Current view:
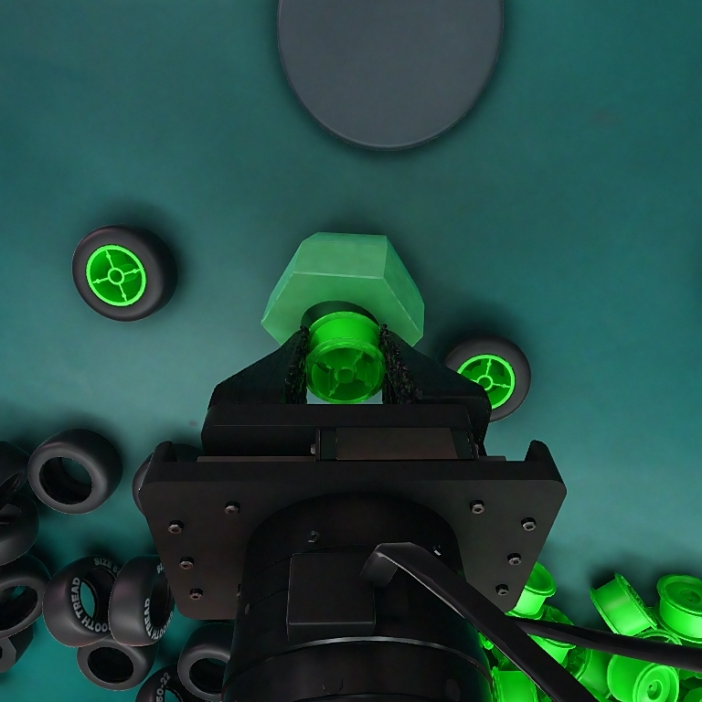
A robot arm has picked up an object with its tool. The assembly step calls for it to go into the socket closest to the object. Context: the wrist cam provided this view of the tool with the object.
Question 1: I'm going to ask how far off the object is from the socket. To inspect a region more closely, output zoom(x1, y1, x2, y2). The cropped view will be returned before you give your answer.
zoom(270, 280, 430, 440)
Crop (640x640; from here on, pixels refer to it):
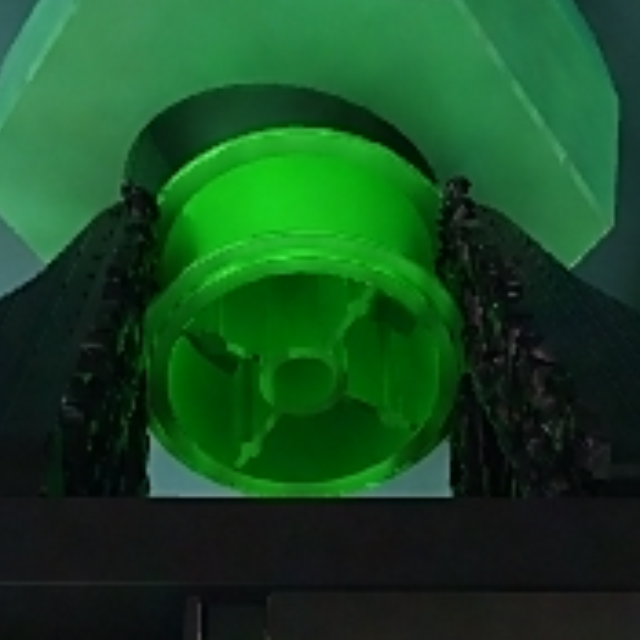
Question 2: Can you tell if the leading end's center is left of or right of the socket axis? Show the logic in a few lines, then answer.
Leading end at (297, 254), socket at (282, 204)
Gap along the axis ≈ 7.3 mm
Pushed straight in, it lands at (306, 206)
Its miss has a component of 23.4 px right
Scale that way ≈ 9.06 px/mm
Offset = 23.4 / 9.06 = 2.6 mm
So: Right
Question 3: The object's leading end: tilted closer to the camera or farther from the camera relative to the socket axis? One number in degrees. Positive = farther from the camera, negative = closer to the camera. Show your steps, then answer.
Leading end at (297, 254)
20 mm back along its center line: (303, 371)
If it were straight, that would be at (270, 397)
The difference has a component of 26.6 px closer to the camera
At about 6.25 px/mm, that's 26.6 / 6.25 = 4.3 mm
Its rear end leans asin(4.3 / 20) = 12° that way, so its leading end points farther from the camera
So: 12
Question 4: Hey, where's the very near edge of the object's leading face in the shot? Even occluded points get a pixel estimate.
(318, 120)
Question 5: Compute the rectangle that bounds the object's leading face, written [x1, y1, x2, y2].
[138, 120, 454, 376]
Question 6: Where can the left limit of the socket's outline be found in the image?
(122, 174)
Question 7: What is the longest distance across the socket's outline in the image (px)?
324
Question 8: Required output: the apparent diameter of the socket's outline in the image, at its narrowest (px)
224
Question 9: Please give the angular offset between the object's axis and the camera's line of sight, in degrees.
36
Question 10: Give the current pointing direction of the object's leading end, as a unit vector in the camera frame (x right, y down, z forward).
[-0.04, -0.60, 0.80]
